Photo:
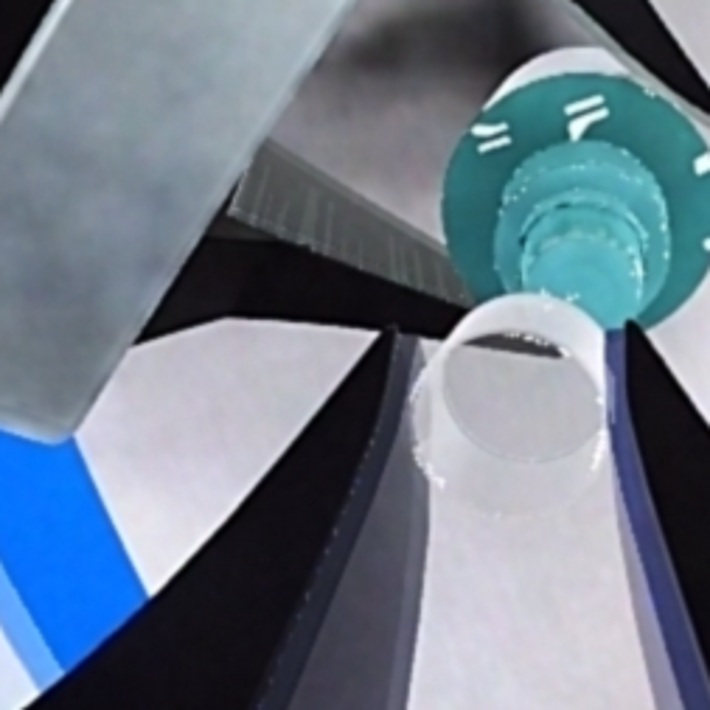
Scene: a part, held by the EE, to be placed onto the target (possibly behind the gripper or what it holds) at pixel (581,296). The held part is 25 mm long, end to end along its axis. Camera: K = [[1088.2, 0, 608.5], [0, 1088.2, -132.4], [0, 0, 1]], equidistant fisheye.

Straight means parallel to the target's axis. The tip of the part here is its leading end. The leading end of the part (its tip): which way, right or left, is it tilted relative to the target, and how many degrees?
Right, 2°
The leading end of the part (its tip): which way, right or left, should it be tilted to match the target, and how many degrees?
Left, 2°
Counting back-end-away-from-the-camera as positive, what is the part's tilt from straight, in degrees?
-11 degrees
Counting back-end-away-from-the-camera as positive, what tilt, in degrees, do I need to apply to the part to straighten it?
11 degrees
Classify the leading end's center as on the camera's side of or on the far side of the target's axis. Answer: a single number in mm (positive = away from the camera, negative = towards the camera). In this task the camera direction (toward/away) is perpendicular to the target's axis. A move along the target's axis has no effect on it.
9
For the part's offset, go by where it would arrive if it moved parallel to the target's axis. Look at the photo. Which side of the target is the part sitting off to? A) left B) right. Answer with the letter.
A
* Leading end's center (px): (529, 378)
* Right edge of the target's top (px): (642, 302)
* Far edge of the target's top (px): (575, 351)
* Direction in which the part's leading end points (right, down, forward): [0.01, 0.28, 0.96]
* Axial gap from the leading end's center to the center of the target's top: 7 mm
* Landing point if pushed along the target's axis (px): (532, 357)
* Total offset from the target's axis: 10 mm
